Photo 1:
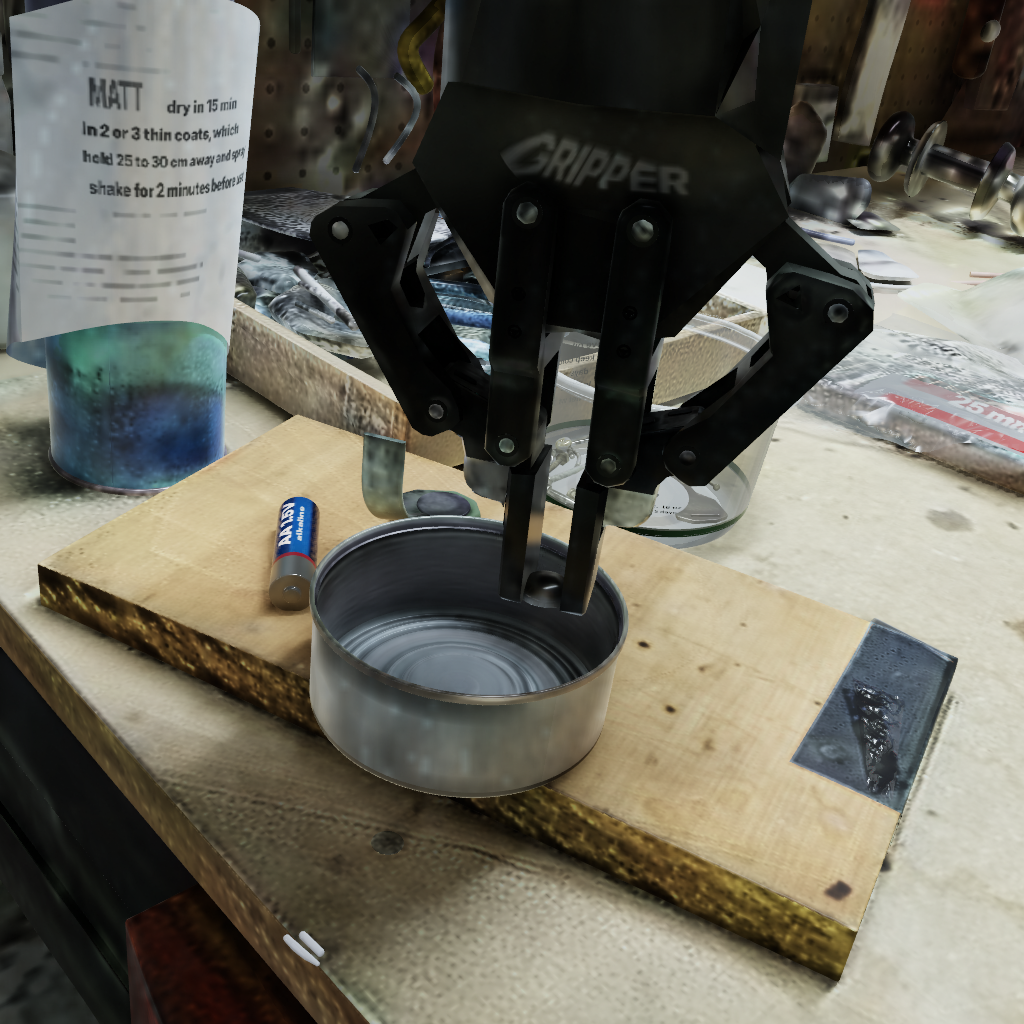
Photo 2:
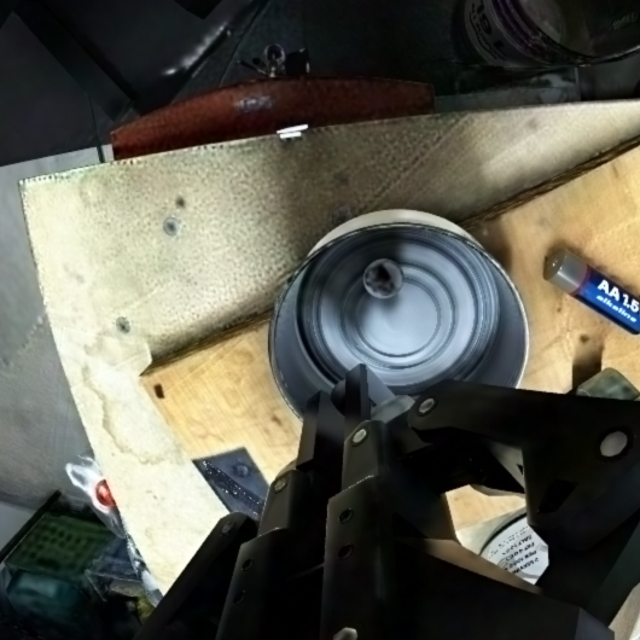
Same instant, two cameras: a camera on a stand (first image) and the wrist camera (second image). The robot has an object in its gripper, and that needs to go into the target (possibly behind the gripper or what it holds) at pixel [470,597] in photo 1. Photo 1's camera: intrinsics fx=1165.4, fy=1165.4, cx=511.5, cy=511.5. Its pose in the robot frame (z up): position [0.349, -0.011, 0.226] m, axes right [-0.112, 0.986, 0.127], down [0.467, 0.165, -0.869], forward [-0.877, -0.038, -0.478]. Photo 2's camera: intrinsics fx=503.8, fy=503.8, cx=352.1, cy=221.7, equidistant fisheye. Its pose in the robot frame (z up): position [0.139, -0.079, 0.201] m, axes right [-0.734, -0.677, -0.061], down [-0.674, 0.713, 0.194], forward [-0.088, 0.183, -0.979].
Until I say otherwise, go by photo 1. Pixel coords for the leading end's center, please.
[544, 594]
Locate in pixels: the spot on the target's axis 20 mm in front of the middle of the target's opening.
[479, 533]
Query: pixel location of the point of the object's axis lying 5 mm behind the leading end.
[547, 578]
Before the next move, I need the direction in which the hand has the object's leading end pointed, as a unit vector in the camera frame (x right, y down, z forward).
[-0.11, 0.90, 0.43]
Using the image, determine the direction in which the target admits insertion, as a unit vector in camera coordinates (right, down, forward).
[-0.13, 0.87, 0.48]
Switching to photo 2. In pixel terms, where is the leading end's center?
[353, 396]
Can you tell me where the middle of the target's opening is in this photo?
[399, 353]
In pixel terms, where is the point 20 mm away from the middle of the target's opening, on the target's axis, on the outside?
[401, 383]
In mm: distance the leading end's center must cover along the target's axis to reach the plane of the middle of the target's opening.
6.0 mm
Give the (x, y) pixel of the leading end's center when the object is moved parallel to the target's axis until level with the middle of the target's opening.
[354, 387]
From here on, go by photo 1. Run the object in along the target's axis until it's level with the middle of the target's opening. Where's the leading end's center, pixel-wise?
[541, 613]
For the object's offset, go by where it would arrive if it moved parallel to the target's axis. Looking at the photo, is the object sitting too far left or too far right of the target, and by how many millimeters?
Too far right, 19.5 mm
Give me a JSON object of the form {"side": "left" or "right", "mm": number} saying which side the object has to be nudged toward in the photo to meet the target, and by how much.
{"side": "left", "mm": 19.5}
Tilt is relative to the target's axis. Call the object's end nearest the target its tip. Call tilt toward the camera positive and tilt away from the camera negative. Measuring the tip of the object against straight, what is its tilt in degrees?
+3°
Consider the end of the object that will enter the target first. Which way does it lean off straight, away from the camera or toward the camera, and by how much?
Toward the camera, 3°
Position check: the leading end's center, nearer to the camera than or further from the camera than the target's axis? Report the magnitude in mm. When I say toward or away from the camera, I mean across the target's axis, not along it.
Nearer, 2.5 mm
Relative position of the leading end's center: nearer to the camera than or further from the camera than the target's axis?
Nearer
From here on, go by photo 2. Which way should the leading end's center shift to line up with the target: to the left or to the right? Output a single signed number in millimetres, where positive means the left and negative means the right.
-14.4
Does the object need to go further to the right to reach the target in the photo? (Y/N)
Y
